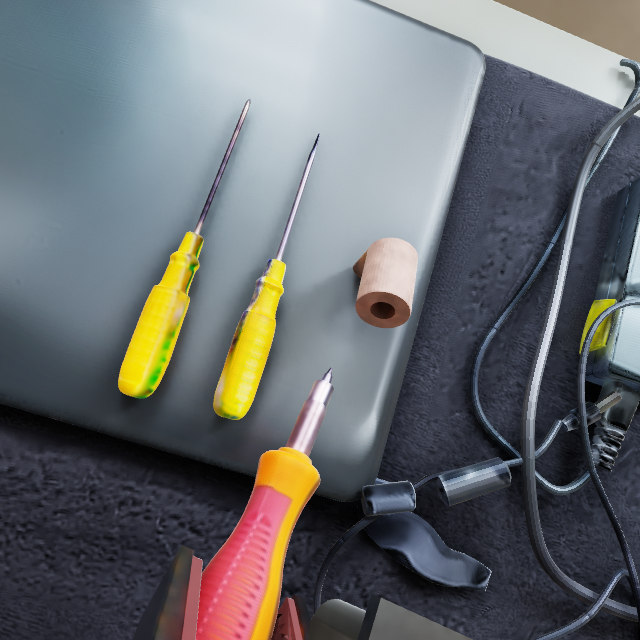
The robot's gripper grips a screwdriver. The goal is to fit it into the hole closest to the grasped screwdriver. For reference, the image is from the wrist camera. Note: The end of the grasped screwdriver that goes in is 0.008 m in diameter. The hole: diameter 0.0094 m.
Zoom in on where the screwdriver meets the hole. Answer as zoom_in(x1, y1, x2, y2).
zoom_in(290, 250, 480, 440)
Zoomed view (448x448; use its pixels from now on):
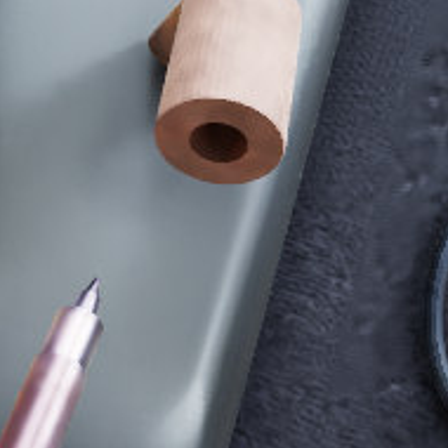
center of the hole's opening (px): (218, 142)
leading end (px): (97, 278)
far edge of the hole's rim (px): (213, 161)
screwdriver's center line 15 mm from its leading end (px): (63, 361)
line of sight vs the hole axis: 49 degrees
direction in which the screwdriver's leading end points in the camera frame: [0.33, -0.72, 0.60]
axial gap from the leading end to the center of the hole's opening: 26.5 mm
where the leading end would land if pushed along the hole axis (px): (129, 145)
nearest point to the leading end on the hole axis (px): (193, 279)
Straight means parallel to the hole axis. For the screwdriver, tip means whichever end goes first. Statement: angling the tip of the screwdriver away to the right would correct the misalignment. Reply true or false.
false
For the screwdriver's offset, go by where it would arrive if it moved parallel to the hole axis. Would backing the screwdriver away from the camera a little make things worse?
Yes
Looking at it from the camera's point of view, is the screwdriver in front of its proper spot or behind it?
behind
